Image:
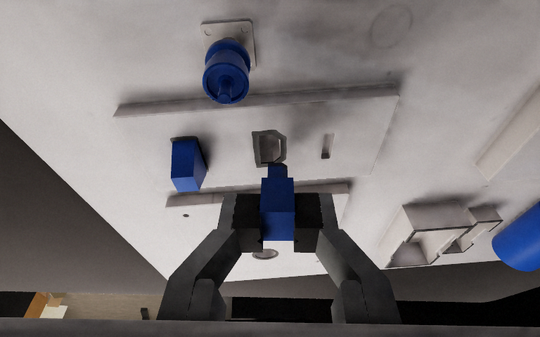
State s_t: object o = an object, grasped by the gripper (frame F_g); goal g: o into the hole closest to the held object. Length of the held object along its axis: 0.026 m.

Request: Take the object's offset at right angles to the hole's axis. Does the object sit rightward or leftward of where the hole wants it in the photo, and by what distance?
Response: Rightward, 2.5 mm
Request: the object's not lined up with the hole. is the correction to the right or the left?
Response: to the left
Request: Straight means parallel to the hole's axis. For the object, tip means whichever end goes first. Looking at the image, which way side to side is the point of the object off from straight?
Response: Right
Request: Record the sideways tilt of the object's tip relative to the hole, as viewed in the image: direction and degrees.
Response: Right, 5°
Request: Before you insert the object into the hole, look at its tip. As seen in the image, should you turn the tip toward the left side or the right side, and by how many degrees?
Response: The left side, 5 degrees
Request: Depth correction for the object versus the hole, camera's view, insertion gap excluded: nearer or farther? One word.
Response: nearer
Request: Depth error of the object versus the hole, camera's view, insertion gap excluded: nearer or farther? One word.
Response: farther
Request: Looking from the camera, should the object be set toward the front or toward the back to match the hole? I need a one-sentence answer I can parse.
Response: It should be set toward the front.
